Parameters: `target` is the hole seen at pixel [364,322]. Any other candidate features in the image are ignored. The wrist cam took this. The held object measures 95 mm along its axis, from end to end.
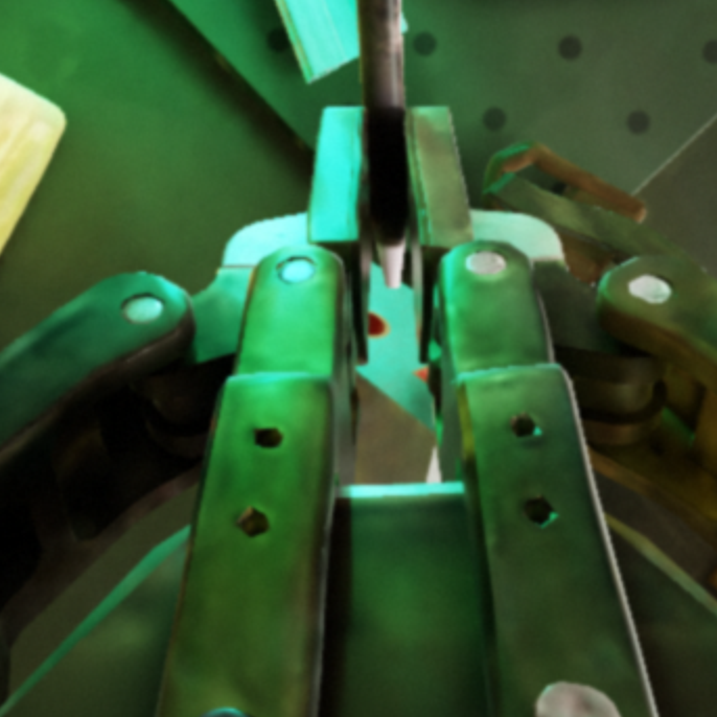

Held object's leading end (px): (392, 286)
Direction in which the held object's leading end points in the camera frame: [0.06, 0.91, 0.40]

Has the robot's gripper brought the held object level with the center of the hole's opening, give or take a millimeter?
No
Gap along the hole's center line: 12.8 mm
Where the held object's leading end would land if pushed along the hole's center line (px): (381, 347)
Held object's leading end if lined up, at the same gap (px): (374, 263)

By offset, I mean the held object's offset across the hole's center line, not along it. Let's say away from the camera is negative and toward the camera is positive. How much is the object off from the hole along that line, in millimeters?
+7.3 mm

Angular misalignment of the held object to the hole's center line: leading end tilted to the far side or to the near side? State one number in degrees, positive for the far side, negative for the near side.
-5

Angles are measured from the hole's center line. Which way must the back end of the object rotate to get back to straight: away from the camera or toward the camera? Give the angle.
Toward the camera, 5°

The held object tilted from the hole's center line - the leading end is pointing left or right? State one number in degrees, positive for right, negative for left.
12

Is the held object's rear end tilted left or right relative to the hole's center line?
Left
